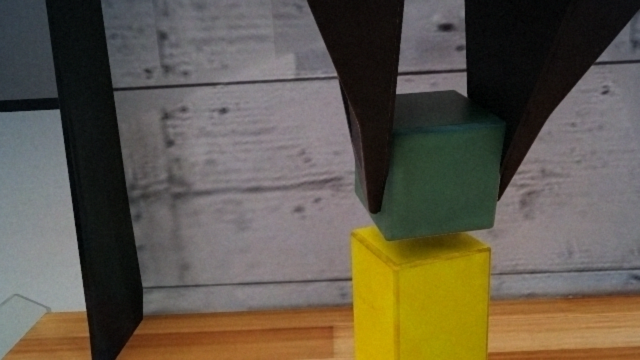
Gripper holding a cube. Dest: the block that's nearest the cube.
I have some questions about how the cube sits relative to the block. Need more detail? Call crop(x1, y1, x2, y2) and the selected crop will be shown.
crop(300, 40, 600, 340)
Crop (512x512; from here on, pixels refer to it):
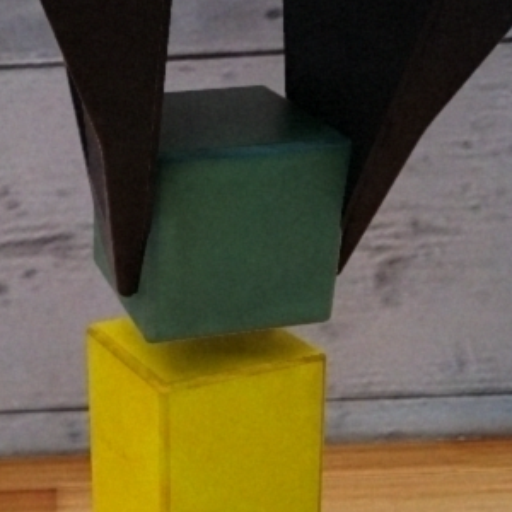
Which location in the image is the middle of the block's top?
(200, 336)
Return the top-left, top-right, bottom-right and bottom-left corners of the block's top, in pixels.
(84, 323), (231, 295), (329, 351), (161, 387)
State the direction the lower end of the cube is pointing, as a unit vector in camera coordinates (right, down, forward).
[0.01, 0.91, 0.41]
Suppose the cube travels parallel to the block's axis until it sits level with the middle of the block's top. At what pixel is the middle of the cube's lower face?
(205, 336)
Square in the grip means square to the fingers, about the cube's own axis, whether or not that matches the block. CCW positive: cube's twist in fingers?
+3°
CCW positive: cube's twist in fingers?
+3°
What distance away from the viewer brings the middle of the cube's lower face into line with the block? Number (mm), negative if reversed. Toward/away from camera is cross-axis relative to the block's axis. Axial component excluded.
0.1
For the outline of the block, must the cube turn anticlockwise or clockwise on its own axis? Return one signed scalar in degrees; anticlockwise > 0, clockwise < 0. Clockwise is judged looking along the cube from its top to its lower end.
8
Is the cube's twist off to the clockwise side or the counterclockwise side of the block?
clockwise
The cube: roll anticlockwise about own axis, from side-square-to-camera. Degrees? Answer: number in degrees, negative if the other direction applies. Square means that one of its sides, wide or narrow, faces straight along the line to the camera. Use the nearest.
23
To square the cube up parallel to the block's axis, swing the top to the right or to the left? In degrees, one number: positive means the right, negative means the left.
-4
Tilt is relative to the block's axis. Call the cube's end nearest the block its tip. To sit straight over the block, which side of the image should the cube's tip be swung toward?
Right
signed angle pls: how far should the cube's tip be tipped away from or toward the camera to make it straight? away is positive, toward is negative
-8°
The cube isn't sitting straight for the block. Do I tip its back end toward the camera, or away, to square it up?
Away
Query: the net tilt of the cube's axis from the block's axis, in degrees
8°
